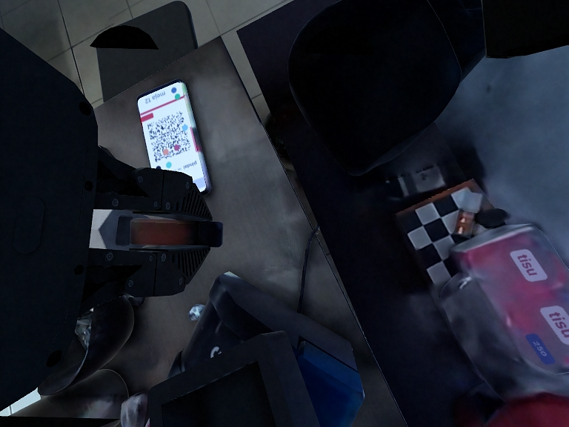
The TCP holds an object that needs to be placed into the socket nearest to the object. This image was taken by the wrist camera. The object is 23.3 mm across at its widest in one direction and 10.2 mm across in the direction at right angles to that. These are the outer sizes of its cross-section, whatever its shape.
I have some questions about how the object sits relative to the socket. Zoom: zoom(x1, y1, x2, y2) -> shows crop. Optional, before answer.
zoom(100, 160, 240, 300)
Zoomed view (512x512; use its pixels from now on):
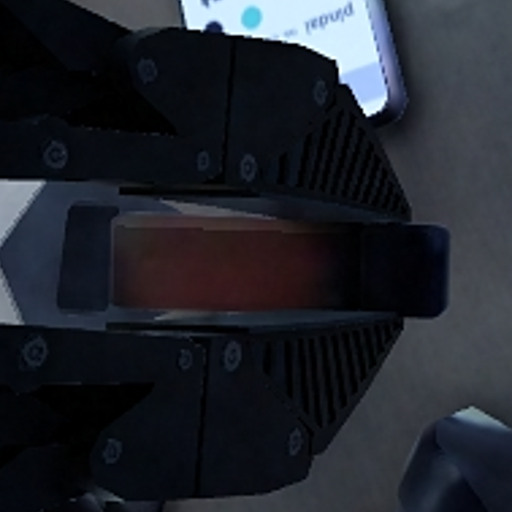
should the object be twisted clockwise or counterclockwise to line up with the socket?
clockwise
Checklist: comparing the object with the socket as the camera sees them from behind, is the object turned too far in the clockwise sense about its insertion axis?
No
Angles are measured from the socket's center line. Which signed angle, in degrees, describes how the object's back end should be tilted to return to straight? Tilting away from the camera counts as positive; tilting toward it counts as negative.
-7°
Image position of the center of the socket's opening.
(89, 258)
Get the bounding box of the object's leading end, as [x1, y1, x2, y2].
[103, 213, 131, 306]
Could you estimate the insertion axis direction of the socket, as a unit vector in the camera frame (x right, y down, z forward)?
[-0.99, -0.03, 0.17]
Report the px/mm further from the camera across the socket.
3.5
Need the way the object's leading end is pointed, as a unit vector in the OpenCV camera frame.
[-1.00, -0.03, 0.05]
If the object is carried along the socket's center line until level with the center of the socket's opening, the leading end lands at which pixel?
(90, 258)
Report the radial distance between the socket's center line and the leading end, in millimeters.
0.2 mm
